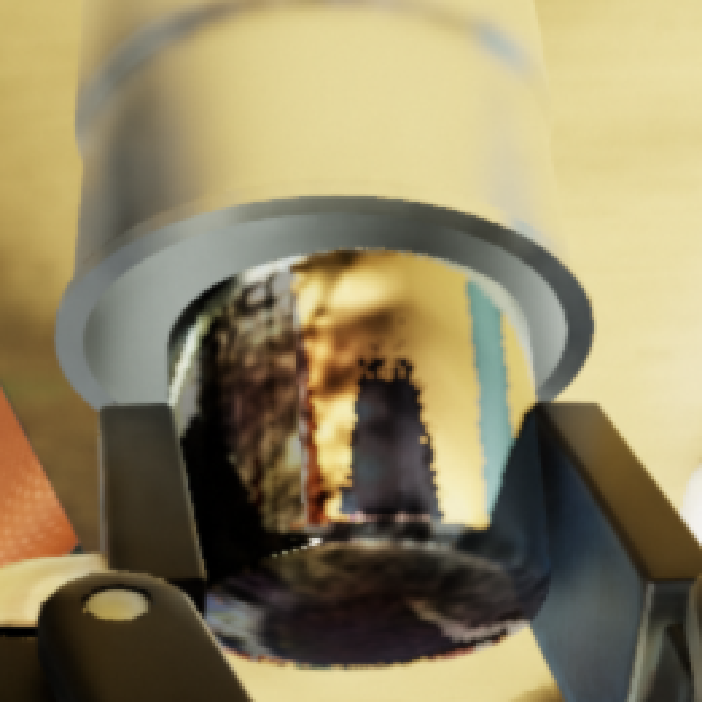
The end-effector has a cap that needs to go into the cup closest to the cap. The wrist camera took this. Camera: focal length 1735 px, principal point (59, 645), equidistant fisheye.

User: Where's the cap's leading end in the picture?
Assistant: (347, 340)
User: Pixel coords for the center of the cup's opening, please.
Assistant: (324, 341)
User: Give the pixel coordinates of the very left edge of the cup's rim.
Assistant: (85, 352)
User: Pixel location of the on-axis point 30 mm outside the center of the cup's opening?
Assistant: (333, 602)
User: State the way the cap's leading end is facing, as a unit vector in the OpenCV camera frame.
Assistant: [0.02, -0.94, 0.34]
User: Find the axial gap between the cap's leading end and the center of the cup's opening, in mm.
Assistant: 2.7 mm
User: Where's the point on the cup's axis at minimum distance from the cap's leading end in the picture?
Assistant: (325, 364)
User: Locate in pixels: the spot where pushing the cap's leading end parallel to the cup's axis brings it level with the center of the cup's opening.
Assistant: (346, 318)
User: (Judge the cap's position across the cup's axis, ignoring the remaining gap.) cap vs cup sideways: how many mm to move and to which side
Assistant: 2.4 mm, left
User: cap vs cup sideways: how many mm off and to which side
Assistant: 2.4 mm, right
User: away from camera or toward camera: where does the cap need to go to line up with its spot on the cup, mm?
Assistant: away from camera, 4.8 mm
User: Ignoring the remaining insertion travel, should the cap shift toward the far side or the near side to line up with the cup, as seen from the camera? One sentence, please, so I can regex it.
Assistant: It should shift toward the far side.
